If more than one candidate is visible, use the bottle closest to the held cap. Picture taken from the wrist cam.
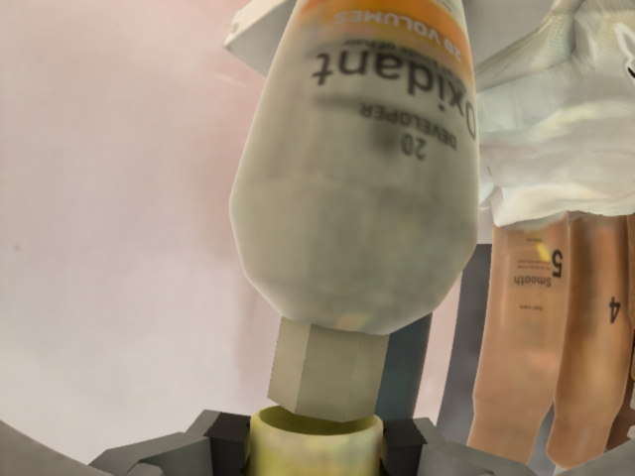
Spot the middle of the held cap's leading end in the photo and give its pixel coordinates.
[317, 417]

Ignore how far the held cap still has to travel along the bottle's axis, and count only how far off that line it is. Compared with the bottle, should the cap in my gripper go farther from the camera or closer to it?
It should go farther from the camera.

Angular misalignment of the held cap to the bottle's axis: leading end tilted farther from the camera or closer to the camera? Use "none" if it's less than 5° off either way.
none

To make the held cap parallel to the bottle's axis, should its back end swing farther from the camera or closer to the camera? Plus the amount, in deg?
Farther, 3.5°

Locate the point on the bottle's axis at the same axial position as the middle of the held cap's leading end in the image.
[318, 415]

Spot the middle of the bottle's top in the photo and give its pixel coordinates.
[321, 402]

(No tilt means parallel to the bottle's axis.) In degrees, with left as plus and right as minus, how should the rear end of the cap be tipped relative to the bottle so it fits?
+7.5°

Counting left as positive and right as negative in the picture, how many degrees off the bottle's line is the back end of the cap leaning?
-7.5°

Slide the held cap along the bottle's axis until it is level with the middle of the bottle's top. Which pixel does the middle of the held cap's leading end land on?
[319, 403]

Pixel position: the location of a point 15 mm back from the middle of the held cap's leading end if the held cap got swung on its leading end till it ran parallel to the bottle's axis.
[307, 465]

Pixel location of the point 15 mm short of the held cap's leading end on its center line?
[314, 467]

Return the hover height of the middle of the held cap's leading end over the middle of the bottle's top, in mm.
4 mm

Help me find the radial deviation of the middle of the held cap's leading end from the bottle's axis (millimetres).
2 mm
